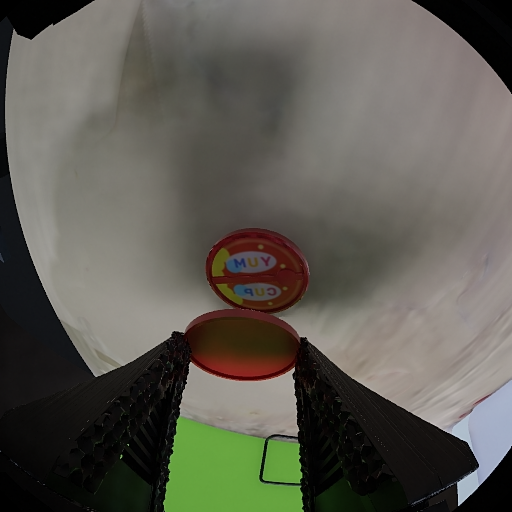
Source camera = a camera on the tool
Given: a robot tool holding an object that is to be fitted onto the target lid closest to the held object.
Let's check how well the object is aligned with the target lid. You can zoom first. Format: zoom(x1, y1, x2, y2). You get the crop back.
zoom(80, 170, 310, 400)
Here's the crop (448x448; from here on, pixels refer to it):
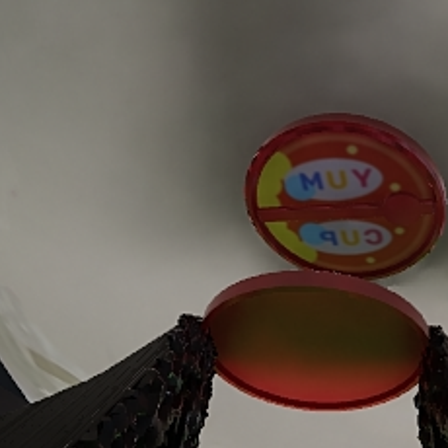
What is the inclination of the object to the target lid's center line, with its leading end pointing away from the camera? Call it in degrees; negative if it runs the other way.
1
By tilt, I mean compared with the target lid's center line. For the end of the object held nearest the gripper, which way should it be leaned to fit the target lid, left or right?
left
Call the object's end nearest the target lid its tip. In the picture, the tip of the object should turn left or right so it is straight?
right
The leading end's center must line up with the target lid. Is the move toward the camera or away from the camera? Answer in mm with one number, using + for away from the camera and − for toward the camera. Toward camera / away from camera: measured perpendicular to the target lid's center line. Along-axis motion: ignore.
-14
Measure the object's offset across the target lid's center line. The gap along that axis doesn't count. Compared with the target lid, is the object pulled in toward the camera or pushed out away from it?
Pushed out
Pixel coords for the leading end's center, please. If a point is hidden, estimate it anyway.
(315, 344)
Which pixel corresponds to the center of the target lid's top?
(342, 213)
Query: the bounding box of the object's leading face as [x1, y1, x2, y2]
[203, 267, 430, 396]
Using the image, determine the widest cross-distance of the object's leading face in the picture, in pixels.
228 px
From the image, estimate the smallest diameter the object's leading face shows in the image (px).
128 px
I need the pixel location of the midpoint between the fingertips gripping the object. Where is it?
(315, 348)
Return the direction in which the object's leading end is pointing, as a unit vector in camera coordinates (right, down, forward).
[0.04, -0.56, 0.83]
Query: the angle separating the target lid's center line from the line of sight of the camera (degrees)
41°
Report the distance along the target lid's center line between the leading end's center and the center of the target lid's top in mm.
29 mm
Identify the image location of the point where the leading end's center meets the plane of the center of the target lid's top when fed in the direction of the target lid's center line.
(336, 253)
